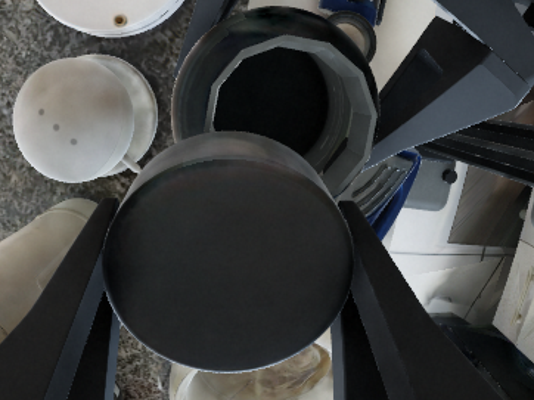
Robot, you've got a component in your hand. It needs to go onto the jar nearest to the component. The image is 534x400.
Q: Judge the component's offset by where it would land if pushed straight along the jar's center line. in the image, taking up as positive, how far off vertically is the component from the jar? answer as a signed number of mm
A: -23 mm
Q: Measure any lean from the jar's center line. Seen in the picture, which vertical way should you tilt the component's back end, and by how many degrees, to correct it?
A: Up, 7°
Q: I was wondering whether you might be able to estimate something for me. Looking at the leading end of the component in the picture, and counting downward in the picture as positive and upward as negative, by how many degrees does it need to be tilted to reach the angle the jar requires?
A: +7°
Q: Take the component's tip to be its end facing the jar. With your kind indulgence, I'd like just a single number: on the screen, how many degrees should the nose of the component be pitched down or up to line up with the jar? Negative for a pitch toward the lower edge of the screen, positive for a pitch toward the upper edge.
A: -7°
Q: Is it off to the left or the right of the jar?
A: left
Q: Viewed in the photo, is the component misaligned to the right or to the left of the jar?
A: Left
